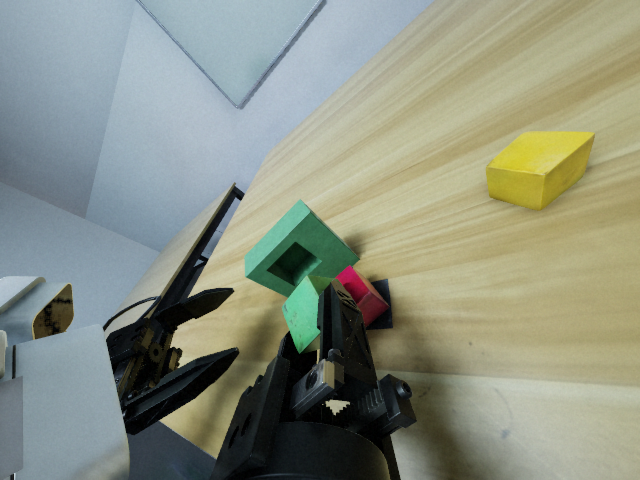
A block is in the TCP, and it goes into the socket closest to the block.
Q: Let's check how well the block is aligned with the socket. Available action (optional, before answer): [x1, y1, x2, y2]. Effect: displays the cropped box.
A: [220, 200, 380, 360]
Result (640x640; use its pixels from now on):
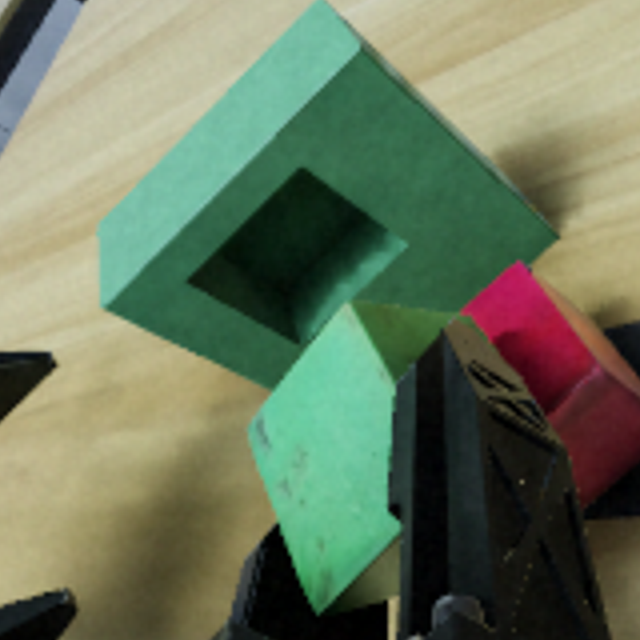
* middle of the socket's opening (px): (301, 262)
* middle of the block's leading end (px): (361, 368)
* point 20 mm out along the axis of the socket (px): (320, 309)
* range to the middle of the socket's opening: 20.6 cm
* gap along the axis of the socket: 48 mm
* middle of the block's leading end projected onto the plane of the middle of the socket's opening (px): (309, 241)
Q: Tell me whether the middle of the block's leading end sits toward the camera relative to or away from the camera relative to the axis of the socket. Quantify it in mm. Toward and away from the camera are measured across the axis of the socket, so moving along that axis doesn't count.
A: toward, 6 mm
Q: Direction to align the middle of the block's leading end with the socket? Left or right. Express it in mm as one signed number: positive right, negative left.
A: -4
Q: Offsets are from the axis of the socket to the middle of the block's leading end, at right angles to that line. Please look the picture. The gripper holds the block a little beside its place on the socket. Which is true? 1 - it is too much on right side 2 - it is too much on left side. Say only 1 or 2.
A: 1
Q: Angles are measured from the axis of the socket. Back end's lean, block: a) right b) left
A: a
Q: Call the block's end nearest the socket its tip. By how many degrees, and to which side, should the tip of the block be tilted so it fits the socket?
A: 5° to the right
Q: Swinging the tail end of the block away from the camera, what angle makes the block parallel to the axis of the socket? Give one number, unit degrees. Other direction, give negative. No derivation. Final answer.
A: -13
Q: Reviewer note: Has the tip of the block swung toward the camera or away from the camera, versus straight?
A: The tip has swung 13° toward the camera.
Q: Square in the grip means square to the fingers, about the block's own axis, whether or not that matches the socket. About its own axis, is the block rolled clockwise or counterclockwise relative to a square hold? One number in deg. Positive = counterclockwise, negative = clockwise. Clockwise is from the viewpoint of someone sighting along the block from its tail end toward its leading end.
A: -1
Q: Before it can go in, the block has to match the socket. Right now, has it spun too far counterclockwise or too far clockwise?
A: counterclockwise
